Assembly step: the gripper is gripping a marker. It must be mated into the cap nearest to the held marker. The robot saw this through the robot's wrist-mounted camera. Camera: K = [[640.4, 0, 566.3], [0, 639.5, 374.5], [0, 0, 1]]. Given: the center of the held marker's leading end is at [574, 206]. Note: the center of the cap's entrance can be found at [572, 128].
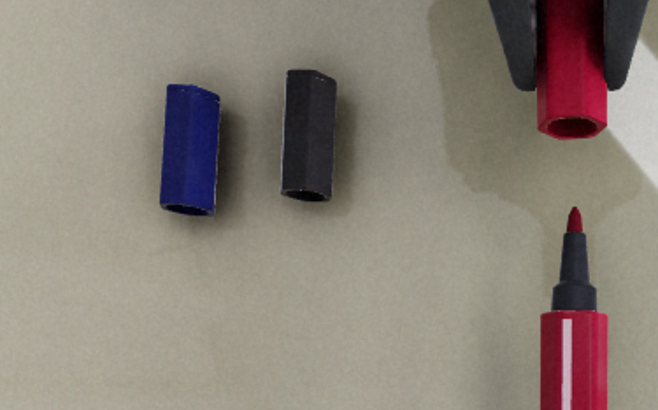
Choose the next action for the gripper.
It's lined up and straight, so guide it straight in.
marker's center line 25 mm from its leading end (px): [574, 359]
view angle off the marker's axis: 75 deg
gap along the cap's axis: 12.9 mm
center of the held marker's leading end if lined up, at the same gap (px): [573, 206]
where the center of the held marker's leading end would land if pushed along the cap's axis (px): [574, 127]
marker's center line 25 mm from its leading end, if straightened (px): [576, 359]
